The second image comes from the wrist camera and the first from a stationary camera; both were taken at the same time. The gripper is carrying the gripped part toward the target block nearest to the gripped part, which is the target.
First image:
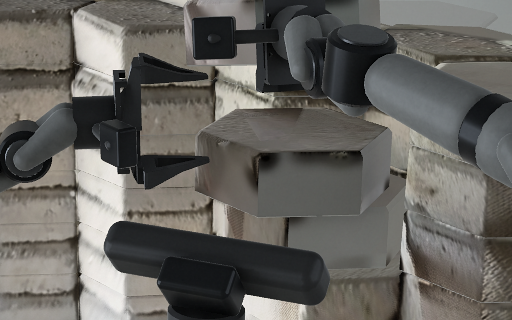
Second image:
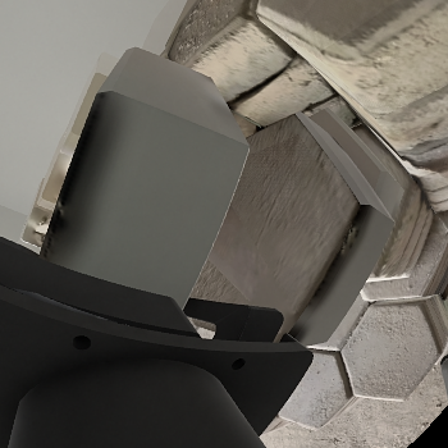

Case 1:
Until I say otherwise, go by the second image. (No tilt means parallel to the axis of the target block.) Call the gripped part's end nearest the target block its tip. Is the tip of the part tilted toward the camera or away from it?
toward

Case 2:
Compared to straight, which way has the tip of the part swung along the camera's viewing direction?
Toward the camera

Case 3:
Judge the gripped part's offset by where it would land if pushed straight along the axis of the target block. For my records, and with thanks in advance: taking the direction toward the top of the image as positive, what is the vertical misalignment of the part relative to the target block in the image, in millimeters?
-11 mm

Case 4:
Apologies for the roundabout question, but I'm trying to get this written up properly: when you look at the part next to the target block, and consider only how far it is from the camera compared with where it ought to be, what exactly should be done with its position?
Move it closer to the camera

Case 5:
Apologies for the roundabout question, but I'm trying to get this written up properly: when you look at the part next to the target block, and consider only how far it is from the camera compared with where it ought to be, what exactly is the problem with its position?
It's too far from the camera

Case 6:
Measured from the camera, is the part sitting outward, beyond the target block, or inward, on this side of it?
Outward
